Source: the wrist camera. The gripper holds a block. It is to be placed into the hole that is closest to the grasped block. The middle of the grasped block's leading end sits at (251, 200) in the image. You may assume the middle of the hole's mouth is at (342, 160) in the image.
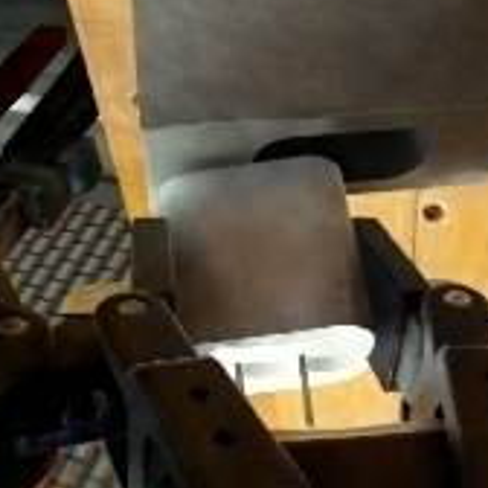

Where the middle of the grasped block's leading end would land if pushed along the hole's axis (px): (247, 172)
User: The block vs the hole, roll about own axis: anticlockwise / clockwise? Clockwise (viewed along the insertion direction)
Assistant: Anticlockwise
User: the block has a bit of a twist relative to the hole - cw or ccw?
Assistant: ccw
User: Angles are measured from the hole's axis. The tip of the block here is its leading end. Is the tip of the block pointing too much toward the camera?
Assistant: No
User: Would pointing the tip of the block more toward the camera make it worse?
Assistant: No
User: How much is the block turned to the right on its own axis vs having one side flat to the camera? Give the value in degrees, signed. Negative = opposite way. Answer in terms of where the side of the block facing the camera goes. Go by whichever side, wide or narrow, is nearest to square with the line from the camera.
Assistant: -2
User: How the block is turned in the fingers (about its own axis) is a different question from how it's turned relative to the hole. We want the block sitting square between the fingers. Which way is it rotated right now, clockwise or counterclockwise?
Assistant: Right now it's rotated counterclockwise, by 14°.
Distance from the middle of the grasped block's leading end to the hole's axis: 23 mm
